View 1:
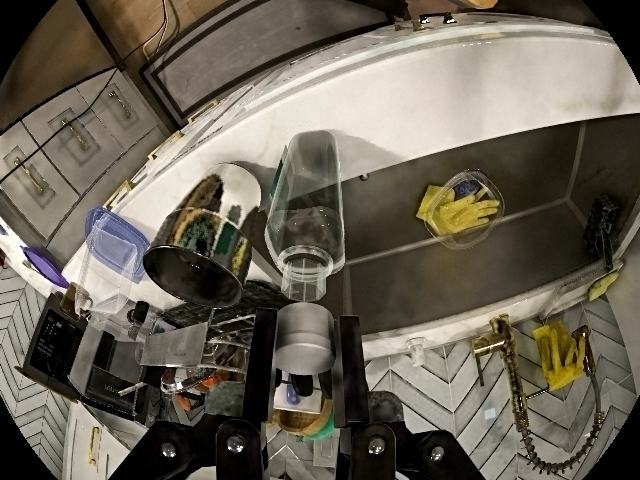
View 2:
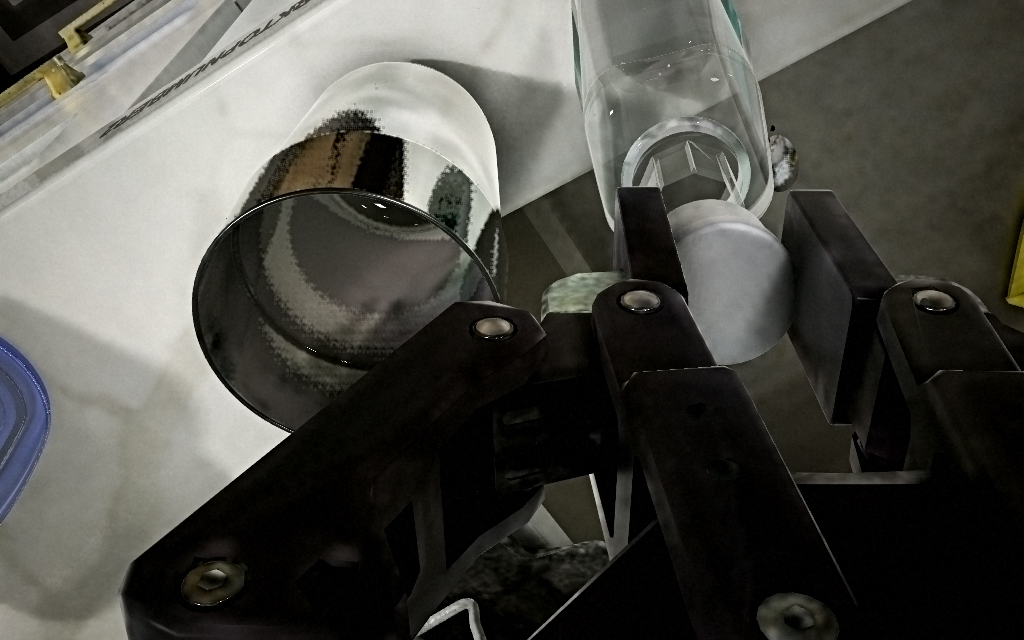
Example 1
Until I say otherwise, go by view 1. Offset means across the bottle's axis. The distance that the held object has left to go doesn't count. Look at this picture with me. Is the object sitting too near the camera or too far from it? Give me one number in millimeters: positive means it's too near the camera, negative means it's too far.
-5 mm
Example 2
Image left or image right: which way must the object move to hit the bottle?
Image left
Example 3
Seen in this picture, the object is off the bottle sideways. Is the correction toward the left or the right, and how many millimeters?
Toward the left, 1 mm
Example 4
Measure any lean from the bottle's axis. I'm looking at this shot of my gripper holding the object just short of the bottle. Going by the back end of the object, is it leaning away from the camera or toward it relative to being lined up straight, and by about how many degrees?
Toward the camera, 15°
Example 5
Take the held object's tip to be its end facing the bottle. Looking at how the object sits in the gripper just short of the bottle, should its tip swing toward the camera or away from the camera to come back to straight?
Its tip should swing 15° toward the camera.
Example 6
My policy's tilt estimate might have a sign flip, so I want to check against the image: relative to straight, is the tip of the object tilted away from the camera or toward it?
The tip is tilted away from the camera.
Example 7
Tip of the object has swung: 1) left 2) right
1
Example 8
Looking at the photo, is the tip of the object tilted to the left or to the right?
To the left.
